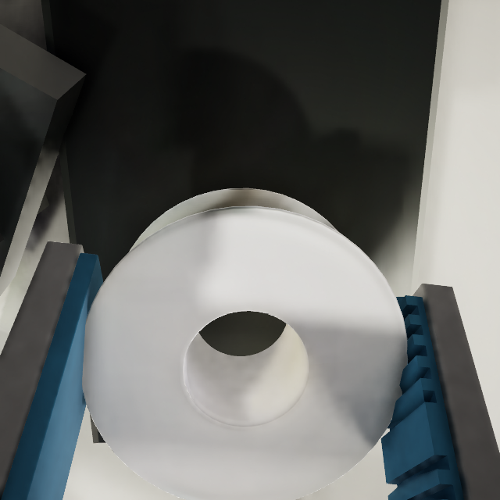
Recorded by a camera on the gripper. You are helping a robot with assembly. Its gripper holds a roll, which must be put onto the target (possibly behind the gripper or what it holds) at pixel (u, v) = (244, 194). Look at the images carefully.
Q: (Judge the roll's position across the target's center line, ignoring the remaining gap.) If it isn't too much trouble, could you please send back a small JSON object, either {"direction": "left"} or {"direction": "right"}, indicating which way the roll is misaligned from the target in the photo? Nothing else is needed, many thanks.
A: {"direction": "left"}

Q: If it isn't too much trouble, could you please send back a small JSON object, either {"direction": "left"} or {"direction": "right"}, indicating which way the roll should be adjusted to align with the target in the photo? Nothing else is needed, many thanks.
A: {"direction": "right"}

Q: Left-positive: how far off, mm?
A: 1 mm

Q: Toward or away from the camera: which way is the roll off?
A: Away from the camera

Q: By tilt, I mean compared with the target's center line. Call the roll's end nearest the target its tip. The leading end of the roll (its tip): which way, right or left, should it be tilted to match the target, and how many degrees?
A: Right, 2°

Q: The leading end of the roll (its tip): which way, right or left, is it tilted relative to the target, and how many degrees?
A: Left, 2°

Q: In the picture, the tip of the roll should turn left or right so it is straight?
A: right

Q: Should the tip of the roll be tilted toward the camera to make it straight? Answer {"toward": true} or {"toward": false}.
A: {"toward": true}
